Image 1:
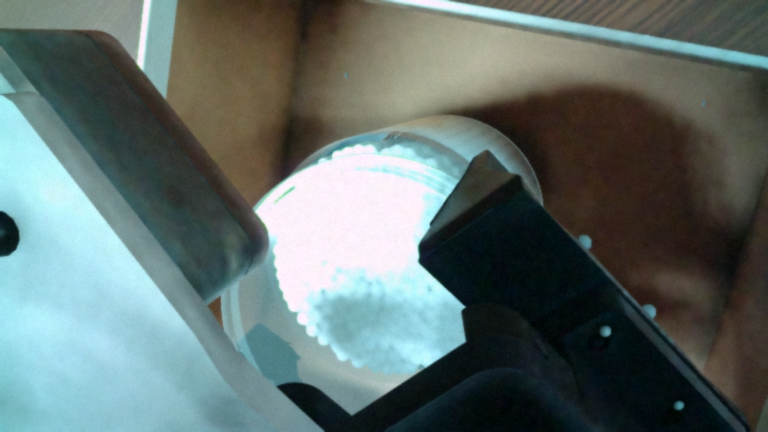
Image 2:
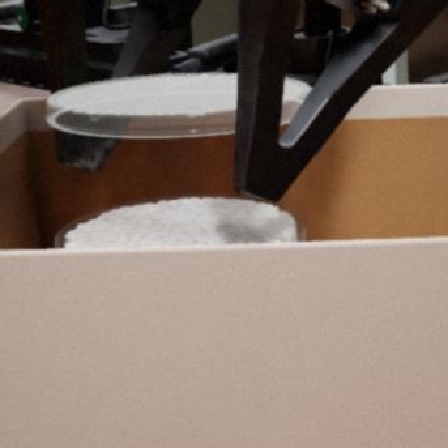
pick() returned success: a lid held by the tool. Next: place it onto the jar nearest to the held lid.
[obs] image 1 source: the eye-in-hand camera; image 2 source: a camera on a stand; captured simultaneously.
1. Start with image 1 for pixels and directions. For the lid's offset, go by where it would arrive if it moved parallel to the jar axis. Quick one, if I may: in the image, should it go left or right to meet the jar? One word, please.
left
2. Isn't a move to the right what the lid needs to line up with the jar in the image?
No
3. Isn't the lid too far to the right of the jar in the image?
Yes
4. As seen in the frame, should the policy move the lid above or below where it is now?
Above
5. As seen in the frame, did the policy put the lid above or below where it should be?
Below
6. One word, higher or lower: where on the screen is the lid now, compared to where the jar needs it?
lower
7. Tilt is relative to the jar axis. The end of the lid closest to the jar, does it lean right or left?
It leans left.
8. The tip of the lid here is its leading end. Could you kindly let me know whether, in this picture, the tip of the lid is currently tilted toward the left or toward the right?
The tip is tilted toward the left.
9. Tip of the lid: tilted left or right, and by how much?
Left by 3°
